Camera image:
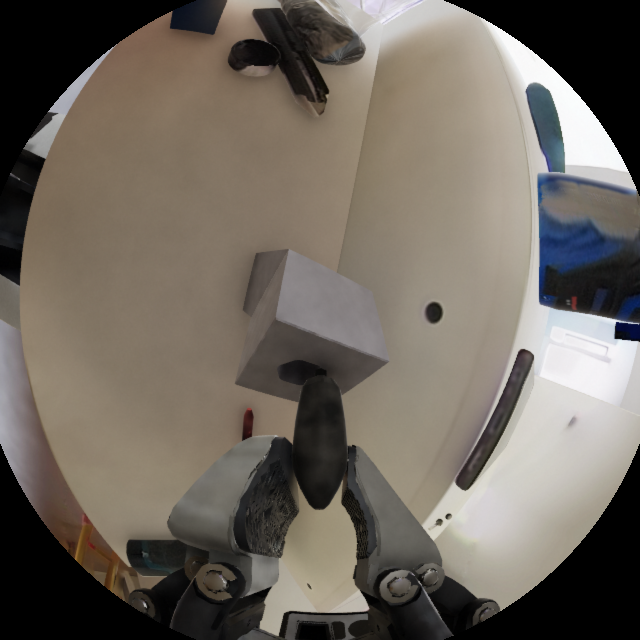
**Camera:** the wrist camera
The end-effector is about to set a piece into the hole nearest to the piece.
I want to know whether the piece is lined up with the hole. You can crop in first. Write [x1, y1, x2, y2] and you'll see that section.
[230, 320, 510, 600]
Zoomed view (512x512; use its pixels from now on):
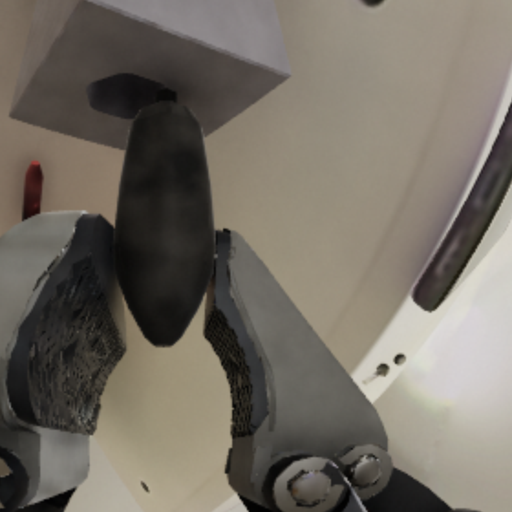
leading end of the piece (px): [166, 96]
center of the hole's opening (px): [127, 98]
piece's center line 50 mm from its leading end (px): [163, 307]
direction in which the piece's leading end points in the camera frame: [0.01, -0.57, 0.82]
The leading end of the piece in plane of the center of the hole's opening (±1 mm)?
yes
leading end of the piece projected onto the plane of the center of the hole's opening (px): [166, 93]
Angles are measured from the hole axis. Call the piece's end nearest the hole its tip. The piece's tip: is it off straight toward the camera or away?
Away, by 10.3°.
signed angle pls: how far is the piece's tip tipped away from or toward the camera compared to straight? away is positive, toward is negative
+10.3°
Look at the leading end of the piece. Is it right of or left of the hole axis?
right
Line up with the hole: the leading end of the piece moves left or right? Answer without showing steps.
left
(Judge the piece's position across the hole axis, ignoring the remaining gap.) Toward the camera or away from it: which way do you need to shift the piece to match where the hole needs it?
Away
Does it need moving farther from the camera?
Yes.
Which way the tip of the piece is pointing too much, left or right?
It points too much to the right.
